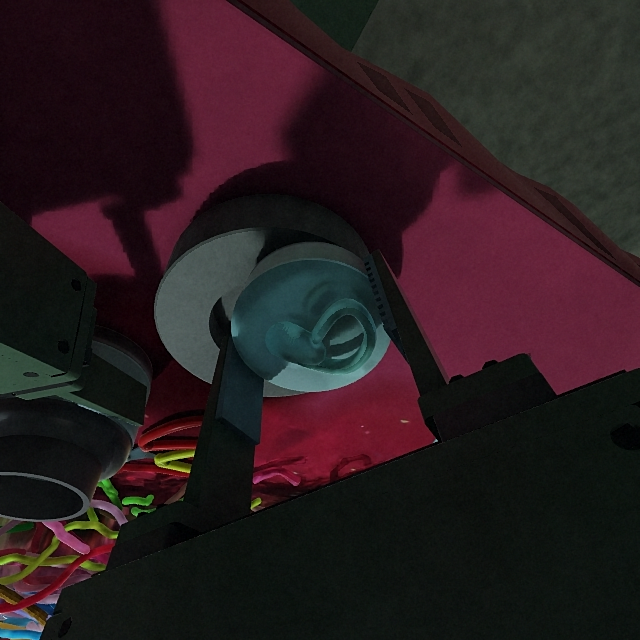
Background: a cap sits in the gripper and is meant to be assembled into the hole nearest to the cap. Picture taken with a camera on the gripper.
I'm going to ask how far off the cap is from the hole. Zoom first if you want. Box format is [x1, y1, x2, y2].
[170, 50, 520, 400]
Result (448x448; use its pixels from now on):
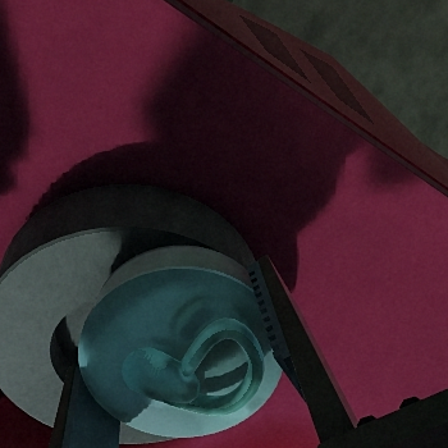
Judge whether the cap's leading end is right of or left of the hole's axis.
right
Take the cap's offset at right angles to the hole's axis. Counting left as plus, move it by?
19.5 mm
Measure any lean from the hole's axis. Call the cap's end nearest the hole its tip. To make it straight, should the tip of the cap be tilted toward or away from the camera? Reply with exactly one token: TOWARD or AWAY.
TOWARD
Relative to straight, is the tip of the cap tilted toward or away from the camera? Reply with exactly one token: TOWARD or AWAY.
AWAY
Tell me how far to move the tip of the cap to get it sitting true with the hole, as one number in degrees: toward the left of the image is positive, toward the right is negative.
3°
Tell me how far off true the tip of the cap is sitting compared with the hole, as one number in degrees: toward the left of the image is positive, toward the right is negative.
-3°
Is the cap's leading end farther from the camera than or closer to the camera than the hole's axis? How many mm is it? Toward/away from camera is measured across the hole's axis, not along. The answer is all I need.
closer, 26.9 mm
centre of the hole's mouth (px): (131, 357)
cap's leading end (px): (181, 327)
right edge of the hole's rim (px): (211, 355)
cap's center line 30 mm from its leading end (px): (181, 377)
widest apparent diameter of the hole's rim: 162 px
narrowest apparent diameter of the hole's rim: 116 px
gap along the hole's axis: 13.2 mm
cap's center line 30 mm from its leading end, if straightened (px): (186, 388)
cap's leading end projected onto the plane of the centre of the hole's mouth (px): (180, 305)
